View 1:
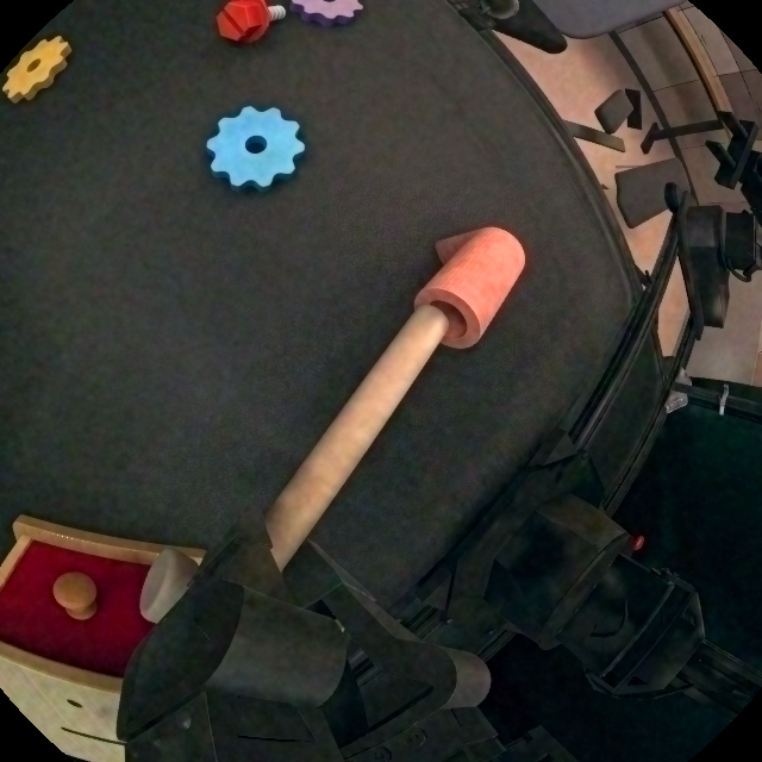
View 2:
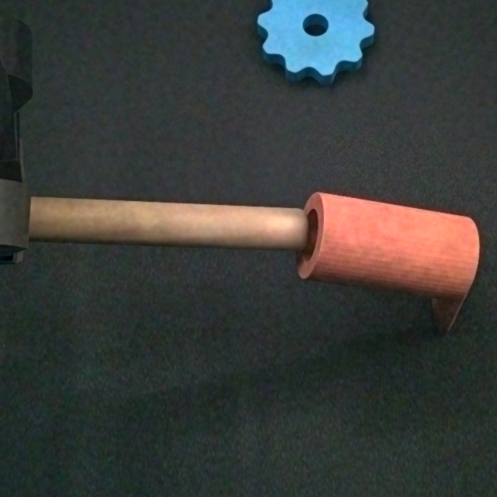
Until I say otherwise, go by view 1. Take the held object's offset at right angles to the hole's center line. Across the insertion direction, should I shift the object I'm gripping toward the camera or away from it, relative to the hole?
I should shift it toward the camera.
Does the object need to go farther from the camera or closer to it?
Closer to the camera, by 2 mm.
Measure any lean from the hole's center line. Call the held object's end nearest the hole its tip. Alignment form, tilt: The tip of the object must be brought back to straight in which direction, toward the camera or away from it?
The tip must be brought back 6° away from the camera.
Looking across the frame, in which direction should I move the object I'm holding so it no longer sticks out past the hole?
To the right.
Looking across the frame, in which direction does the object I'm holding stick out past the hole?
To the left.
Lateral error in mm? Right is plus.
-5 mm
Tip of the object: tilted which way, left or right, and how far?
4° to the left
